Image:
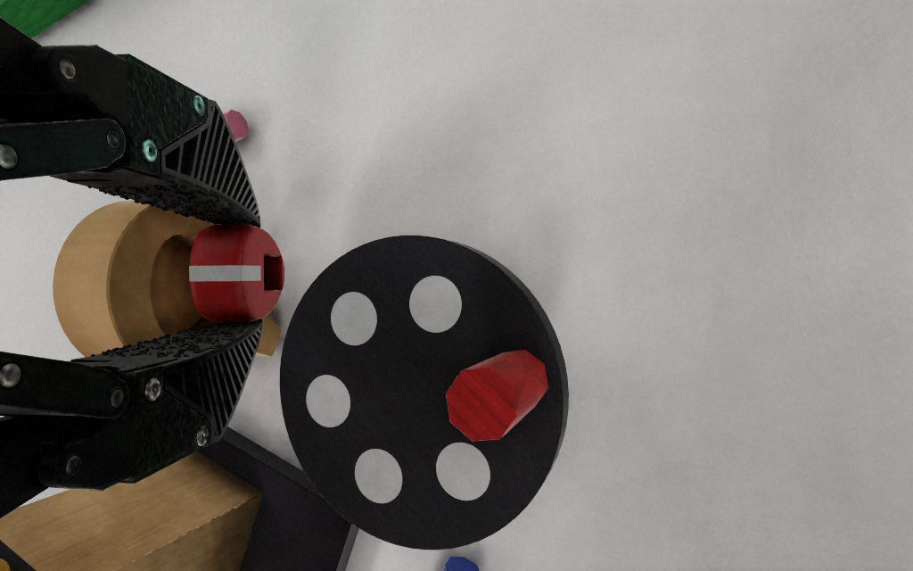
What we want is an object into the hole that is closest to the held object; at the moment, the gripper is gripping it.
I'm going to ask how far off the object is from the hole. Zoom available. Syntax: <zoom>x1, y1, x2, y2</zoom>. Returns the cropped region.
<zoom>90, 210, 300, 420</zoom>
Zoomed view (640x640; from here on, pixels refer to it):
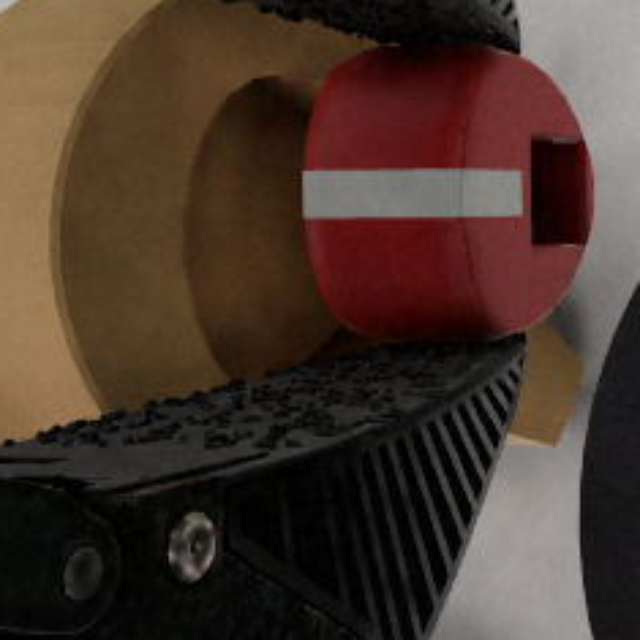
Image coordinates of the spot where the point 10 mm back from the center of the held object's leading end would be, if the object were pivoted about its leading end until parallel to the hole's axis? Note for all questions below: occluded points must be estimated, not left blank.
(448, 194)
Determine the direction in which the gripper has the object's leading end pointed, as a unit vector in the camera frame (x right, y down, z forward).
[-0.99, 0.00, 0.14]
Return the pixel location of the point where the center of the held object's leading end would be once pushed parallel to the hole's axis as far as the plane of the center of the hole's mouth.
(294, 194)
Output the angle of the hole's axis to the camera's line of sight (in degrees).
43
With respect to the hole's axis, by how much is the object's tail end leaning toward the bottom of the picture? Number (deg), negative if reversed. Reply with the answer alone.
-1
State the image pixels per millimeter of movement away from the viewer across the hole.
6.9
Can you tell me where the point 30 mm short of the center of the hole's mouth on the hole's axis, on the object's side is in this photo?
(518, 238)
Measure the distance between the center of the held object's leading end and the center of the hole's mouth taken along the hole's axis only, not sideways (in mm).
13.0
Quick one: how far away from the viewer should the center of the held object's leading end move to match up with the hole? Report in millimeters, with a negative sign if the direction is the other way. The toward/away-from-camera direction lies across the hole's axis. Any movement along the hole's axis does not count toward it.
+3.1
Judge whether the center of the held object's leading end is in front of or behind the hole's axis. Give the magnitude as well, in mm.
3.1 mm in front
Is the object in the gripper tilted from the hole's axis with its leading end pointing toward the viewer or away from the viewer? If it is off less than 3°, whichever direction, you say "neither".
Toward
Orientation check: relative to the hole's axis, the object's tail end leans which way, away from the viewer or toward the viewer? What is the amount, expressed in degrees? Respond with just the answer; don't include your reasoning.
14° away
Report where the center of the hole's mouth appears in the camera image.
(316, 236)
